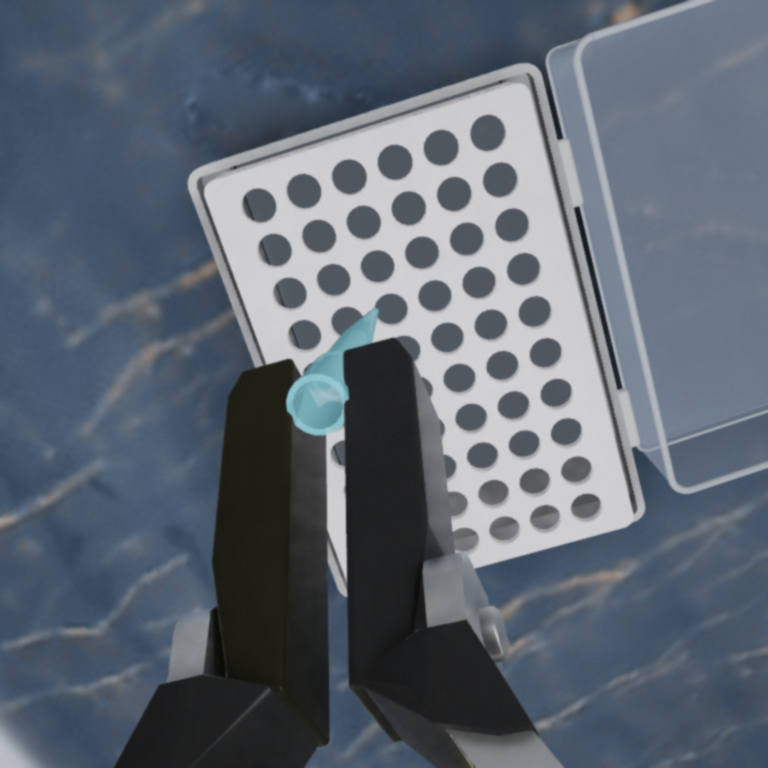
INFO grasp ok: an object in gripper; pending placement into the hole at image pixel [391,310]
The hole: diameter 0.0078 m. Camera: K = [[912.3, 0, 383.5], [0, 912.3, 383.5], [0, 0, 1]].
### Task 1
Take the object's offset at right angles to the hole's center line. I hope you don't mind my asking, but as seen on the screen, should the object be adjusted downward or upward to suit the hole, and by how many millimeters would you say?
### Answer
Downward, 3 mm

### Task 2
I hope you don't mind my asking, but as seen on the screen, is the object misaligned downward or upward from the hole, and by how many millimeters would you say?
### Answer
Upward, 3 mm

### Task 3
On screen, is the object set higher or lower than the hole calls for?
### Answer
higher

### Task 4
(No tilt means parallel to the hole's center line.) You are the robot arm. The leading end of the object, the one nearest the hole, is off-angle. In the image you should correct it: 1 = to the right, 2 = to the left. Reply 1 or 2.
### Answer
2

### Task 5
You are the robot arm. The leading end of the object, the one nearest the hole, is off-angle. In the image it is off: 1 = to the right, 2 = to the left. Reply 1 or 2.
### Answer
1

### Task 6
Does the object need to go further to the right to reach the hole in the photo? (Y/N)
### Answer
Y

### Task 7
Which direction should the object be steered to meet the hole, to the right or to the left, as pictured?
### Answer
It should be steered to the right.

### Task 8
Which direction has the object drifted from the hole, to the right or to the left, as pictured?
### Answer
It has drifted to the left.

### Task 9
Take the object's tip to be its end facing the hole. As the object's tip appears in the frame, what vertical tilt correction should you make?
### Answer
Tip tilted up
